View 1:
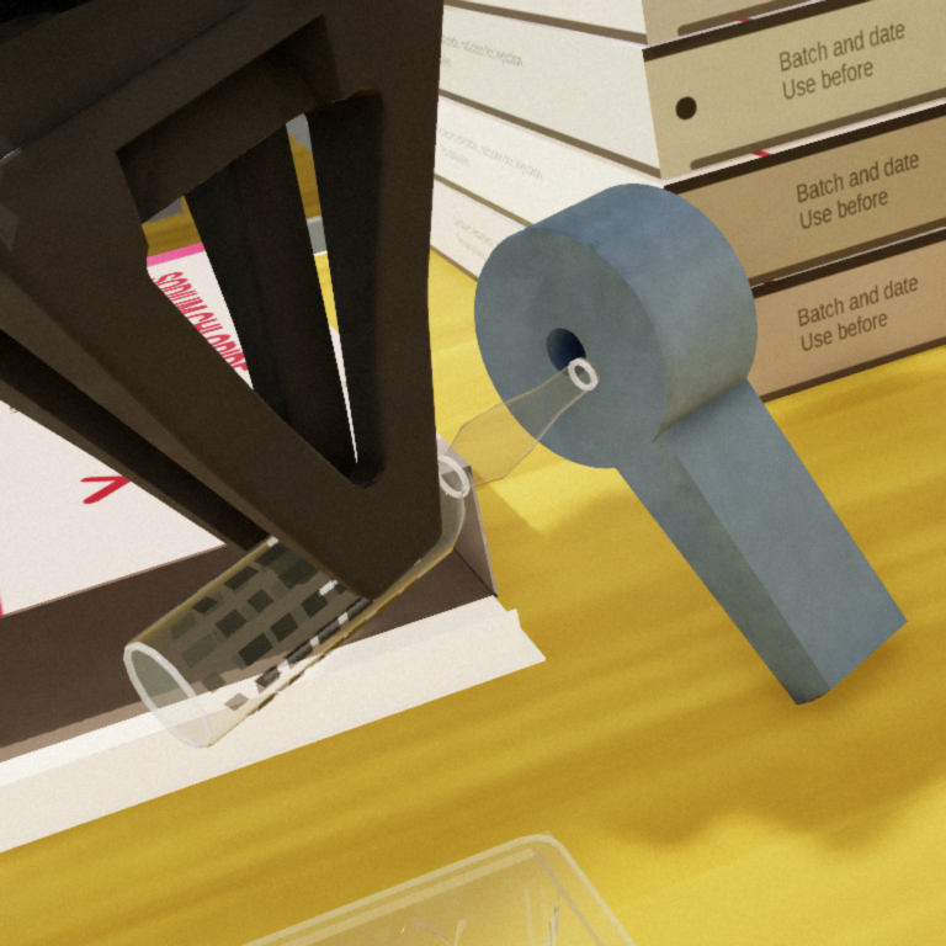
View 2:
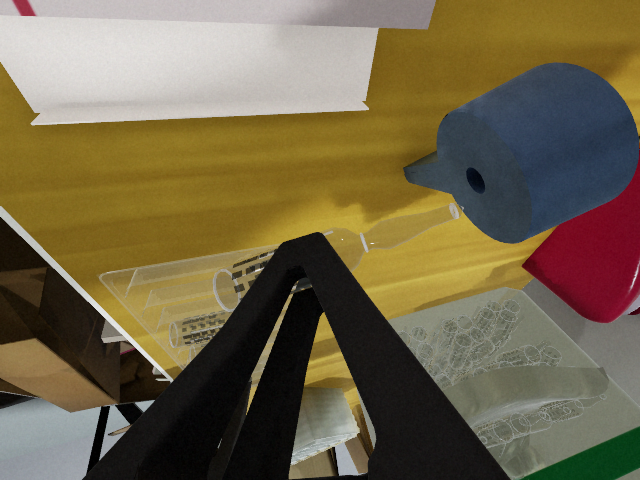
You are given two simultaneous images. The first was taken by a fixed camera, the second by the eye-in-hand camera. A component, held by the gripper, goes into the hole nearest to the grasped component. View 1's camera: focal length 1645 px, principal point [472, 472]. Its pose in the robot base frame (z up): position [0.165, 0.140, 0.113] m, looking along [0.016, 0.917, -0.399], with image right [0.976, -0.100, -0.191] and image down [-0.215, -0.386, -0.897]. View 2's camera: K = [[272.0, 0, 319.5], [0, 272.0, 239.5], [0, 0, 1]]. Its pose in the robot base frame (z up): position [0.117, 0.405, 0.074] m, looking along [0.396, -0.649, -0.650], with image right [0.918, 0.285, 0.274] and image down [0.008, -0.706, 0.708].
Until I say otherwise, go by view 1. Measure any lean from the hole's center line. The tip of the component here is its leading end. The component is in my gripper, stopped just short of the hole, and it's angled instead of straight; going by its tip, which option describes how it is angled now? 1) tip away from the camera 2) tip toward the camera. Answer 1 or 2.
2
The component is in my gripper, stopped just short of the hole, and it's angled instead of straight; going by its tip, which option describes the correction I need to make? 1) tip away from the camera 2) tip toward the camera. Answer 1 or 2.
1
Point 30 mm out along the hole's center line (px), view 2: [377, 229]
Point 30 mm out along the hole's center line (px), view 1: [430, 429]
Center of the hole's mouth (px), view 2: [475, 180]
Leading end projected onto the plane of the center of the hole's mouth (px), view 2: [474, 202]
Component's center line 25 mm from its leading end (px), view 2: [384, 235]
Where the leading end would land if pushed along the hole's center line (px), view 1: [609, 356]
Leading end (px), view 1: [595, 364]
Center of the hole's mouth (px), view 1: [566, 352]
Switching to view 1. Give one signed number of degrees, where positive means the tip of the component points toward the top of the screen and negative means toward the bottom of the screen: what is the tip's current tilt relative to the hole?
6.1
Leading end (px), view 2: [463, 207]
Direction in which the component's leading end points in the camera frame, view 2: [0.93, -0.33, -0.18]
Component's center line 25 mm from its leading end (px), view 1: [484, 451]
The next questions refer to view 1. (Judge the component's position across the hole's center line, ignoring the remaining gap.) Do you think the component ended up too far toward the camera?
Yes
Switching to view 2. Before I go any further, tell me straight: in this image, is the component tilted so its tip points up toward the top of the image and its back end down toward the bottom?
No
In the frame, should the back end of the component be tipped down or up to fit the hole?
down
